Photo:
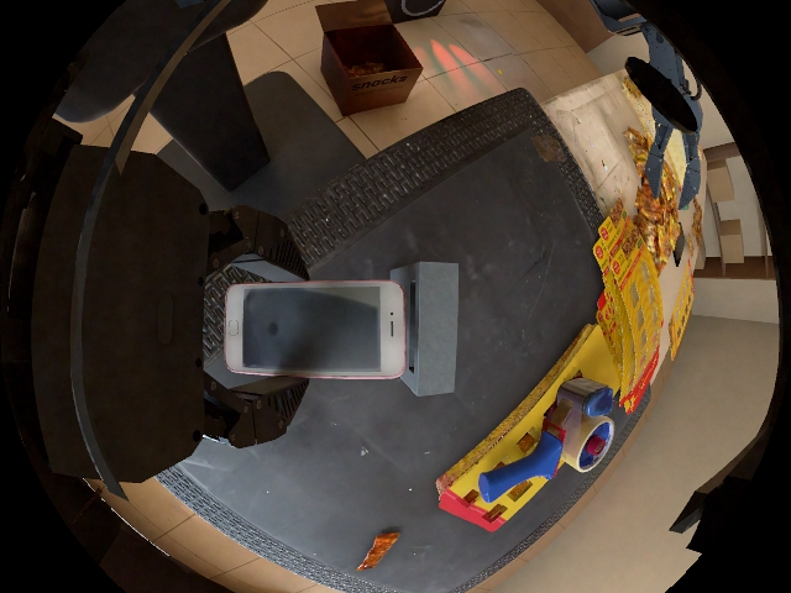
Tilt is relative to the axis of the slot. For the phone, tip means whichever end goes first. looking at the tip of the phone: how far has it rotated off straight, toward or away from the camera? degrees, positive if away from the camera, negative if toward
-12.0°
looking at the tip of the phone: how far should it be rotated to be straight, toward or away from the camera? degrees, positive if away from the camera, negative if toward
+12.0°
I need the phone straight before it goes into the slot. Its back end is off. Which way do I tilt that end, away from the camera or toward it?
Toward the camera.
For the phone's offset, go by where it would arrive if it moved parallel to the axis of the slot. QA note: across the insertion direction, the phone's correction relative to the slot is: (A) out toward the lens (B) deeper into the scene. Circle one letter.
B
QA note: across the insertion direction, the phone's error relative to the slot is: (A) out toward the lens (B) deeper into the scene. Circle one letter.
A
